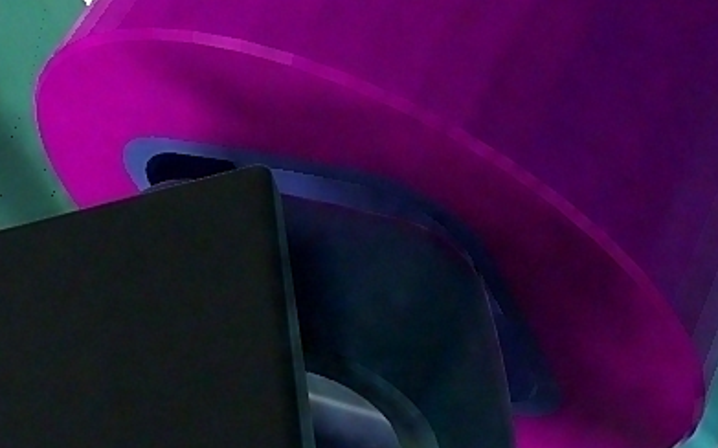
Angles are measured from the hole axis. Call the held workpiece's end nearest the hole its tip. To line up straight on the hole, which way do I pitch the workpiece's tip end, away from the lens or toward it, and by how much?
Toward the lens, 9.2°
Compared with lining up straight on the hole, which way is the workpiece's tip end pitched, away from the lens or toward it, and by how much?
Away from the lens, 9.2°
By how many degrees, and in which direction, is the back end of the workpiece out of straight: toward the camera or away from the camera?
9.2°, toward the camera
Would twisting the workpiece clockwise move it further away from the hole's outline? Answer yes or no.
Yes
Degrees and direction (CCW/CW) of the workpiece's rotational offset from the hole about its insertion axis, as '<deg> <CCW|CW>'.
7.3 CW
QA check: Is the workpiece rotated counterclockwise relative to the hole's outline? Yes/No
No
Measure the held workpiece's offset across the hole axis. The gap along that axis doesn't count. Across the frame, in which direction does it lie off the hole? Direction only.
right
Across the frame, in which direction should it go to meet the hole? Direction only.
left
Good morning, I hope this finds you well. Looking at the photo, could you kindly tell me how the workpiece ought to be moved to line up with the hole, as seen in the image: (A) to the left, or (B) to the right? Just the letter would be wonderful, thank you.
A
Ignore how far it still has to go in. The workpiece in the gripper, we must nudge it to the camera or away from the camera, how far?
Away from the camera, 9.4 mm.
